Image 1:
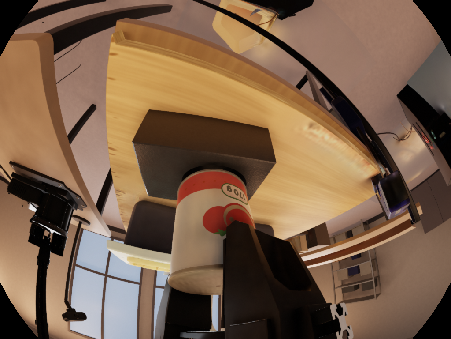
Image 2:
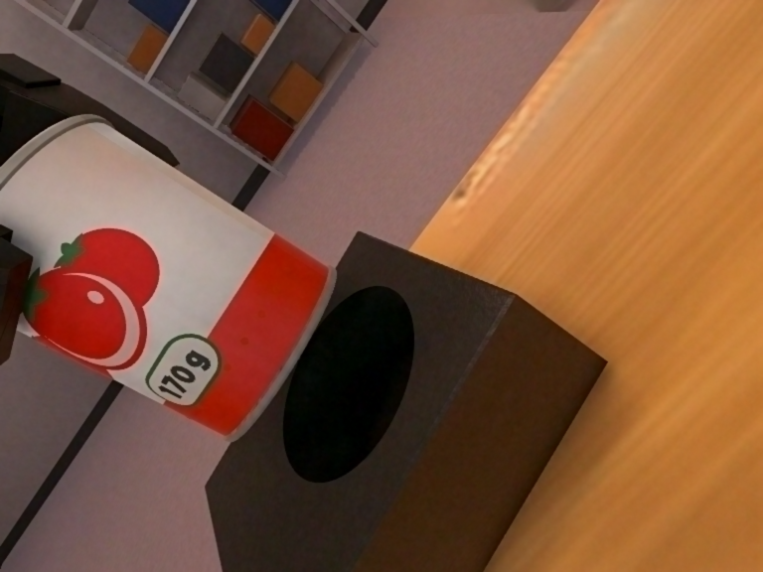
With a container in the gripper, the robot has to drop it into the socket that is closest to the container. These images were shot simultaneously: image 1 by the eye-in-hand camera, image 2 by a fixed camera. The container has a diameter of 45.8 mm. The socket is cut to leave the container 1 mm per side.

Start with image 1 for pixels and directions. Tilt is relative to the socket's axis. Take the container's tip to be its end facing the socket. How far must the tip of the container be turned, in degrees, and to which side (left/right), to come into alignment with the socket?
4.4 degrees, right
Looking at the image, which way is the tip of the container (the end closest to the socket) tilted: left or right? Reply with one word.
left
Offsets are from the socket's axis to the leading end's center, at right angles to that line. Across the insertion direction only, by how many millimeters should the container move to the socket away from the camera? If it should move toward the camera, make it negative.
+7.2 mm
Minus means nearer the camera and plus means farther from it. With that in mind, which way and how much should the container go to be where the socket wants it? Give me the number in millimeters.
+7.2 mm
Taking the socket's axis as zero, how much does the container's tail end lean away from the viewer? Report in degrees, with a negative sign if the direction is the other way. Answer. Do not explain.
-16.6
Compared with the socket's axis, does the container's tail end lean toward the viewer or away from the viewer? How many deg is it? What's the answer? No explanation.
16.6 deg toward
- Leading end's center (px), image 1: (212, 196)
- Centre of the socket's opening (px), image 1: (213, 185)
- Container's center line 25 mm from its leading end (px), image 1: (214, 227)
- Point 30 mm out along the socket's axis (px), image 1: (212, 224)
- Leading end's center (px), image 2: (283, 350)
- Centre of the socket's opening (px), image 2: (341, 376)
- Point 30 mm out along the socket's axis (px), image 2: (227, 325)
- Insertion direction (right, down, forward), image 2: [0.73, 0.44, 0.52]
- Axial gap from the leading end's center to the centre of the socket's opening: 13.0 mm
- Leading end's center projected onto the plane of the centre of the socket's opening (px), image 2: (327, 370)
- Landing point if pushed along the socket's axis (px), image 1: (213, 179)
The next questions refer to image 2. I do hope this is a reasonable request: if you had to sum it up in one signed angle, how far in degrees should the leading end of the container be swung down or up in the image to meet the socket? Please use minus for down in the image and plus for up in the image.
+6.0°
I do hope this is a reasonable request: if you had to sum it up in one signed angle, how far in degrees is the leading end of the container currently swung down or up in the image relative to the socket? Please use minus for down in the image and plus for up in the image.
-6.0°
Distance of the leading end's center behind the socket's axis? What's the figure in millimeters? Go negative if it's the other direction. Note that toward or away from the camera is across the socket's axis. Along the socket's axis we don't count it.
7.2
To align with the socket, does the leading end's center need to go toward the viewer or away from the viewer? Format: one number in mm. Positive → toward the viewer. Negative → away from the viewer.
7.2
